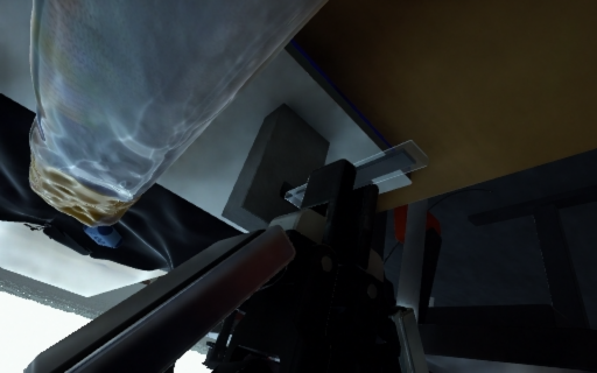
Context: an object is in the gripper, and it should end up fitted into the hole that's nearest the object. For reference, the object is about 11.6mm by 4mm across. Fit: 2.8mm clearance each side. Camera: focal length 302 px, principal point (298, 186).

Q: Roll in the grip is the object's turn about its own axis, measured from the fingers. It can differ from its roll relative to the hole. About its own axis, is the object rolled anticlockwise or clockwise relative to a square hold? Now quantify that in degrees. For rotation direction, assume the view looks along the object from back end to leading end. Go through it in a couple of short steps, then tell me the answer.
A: Across its leading end, its midline runs from (284, 195) to (301, 206)
Square in the fingers, that would run from (284, 195) to (301, 206)
So it's rolled about 0°
So: 0°

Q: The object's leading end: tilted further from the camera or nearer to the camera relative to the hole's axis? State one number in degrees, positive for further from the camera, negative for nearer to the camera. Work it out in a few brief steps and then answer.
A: Leading end at (293, 200)
50 mm back along its center line: (374, 169)
If it were straight, that would be at (375, 169)
The difference has a component of 0.9 px nearer to the camera
At about 1.35 px/mm, that's 0.9 / 1.35 = 0.7 mm
Its back end leans asin(0.7 / 50) = 1° that way, so its leading end points further from the camera
So: 1

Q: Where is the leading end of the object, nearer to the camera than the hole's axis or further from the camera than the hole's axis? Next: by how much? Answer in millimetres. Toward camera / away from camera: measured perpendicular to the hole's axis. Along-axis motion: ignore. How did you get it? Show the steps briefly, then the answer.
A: Leading end at (293, 200), hole at (293, 196)
Gap along the axis ≈ 0.8 mm
Pushed straight in, it lands at (292, 201)
Its miss has a component of 3.4 px nearer to the camera
Scale that way ≈ 1.43 px/mm
Offset = 3.4 / 1.43 = 2.4 mm
So: Nearer, 2.4 mm
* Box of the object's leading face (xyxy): [283, 191, 302, 209]
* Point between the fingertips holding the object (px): (343, 179)
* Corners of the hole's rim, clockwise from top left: (284, 179), (307, 197), (303, 212), (278, 195)
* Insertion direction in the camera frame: [-0.65, 0.28, 0.70]
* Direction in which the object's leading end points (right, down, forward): [-0.65, 0.27, 0.71]
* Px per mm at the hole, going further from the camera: 1.4
